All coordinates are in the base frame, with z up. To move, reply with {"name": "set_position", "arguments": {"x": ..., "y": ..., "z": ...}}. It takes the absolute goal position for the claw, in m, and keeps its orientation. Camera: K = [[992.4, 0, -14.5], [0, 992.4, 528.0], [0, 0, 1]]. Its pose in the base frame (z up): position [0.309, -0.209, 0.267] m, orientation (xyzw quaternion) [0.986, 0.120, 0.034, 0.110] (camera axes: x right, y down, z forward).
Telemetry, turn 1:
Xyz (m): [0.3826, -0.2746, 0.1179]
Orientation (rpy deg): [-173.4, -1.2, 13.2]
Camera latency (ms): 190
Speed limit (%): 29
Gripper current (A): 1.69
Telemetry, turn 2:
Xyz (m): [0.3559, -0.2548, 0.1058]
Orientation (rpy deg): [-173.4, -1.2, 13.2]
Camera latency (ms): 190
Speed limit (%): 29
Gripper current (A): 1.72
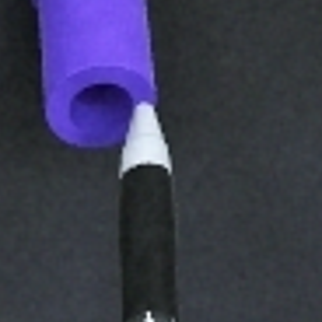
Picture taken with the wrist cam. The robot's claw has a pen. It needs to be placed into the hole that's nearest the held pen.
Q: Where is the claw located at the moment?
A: [0.3559, -0.2548, 0.1058]
